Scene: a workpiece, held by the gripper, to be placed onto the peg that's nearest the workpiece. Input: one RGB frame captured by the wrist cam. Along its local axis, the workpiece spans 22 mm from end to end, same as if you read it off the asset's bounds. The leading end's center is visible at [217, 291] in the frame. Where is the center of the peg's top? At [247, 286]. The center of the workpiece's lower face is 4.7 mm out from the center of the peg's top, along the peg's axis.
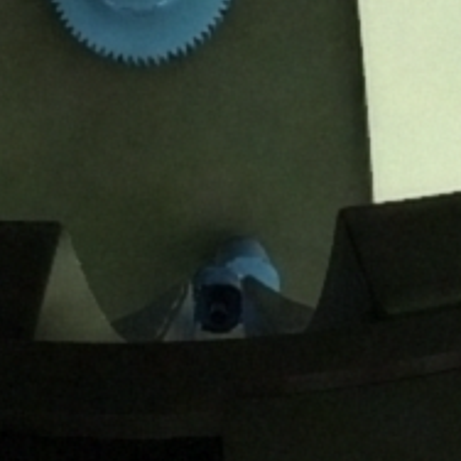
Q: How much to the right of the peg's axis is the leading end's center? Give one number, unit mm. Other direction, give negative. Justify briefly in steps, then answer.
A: Leading end at [217, 291], peg at [247, 286]
Gap along the axis ≈ 4.7 mm
Pushed straight on, it lands at [217, 288]
Its miss has a component of 30.7 px to the left
Scale that way ≈ 4.0 px/mm
Offset = 30.7 / 4.0 = 7.7 mm
Final answer: -7.7

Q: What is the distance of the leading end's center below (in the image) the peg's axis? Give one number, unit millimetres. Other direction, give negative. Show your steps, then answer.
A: Leading end at [217, 291], peg at [247, 286]
Gap along the axis ≈ 4.7 mm
Pushed straight on, it lands at [217, 288]
Its miss has a component of 1.8 px toward the bottom of the picture
Scale that way ≈ 3.73 px/mm
Offset = 1.8 / 3.73 = 0.5 mm
Final answer: 0.5

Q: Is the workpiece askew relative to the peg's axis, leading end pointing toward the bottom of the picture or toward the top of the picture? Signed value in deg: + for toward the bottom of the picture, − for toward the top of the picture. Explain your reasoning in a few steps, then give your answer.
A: Leading end at [217, 291]
20 mm back along its center line: [218, 314]
If it were straight, that would be at [217, 308]
The difference has a component of 6.9 px toward the bottom of the picture
At about 4.26 px/mm, that's 6.9 / 4.26 = 1.6 mm
Its rear end leans asin(1.6 / 20) = 5° that way, so its leading end points toward the top of the picture
Final answer: -5

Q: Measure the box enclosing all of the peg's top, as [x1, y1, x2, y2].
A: [215, 256, 279, 315]

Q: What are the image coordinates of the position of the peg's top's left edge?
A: [215, 286]

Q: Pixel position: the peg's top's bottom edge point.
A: [247, 315]

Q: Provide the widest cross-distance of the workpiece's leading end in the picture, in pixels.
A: 59 px

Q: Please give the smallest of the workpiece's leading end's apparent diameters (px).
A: 54 px
